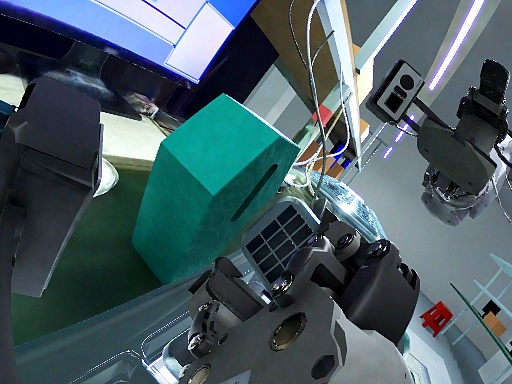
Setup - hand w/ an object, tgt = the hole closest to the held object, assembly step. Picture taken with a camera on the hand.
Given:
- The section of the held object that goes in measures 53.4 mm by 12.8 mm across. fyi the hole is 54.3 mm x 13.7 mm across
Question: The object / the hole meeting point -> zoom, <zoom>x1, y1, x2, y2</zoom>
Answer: <zoom>180, 130, 340, 290</zoom>
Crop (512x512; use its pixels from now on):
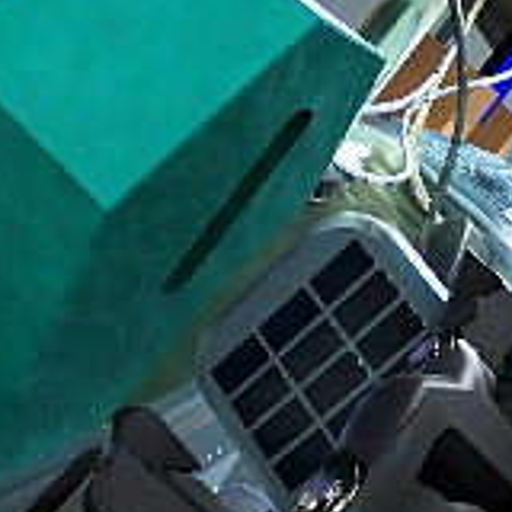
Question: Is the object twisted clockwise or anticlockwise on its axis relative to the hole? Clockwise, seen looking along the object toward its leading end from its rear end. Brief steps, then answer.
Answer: Across its leading end, its midline runs from (207,333) to (335,212)
Matched to the hole, that would run from (210,333) to (333,211)
So it's rolled about 3° clockwise
Answer: Clockwise
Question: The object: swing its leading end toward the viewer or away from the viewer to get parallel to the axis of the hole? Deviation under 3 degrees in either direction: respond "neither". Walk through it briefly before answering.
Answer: If it were straight, the object would be seen about 78° from end-on
It's seen about 67° from end-on
Its rear end leans 78 - 67 = 11° toward the viewer, so its leading end points away from the viewer
Answer: Toward
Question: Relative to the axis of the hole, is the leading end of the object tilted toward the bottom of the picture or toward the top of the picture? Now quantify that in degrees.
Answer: Up, 10 degrees
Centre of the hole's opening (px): (234,206)
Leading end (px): (269,275)
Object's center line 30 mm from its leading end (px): (351,387)
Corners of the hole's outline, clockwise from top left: (298,106), (318,112), (179,292), (151,298)
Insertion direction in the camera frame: [-0.71, -0.64, 0.29]
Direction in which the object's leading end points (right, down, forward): [-0.52, -0.71, 0.48]
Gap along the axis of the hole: 17.6 mm
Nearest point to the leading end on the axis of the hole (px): (291,258)
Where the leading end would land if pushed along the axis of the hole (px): (211,221)
